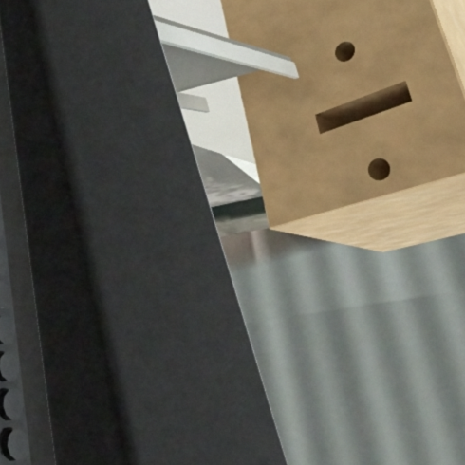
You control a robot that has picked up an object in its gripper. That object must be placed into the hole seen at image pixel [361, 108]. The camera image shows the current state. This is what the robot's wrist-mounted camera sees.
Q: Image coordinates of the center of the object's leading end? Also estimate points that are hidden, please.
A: [248, 86]

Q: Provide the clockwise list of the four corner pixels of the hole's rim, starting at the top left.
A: [314, 114], [405, 80], [412, 101], [319, 134]

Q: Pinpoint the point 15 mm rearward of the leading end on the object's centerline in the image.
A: [206, 76]

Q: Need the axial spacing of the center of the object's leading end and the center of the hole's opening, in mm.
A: 31.9

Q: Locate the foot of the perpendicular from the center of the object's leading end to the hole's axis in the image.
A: [276, 70]

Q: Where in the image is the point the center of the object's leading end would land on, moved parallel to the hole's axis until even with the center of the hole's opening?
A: [334, 121]

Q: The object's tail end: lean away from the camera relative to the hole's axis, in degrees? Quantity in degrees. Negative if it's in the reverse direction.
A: -9

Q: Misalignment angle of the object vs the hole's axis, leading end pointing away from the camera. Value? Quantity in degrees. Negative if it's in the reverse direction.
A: 9

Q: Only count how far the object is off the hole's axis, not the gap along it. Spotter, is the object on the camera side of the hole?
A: No

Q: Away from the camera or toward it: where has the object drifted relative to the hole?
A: Away from it

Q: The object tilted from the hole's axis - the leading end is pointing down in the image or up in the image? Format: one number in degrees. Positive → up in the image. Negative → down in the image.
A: 4
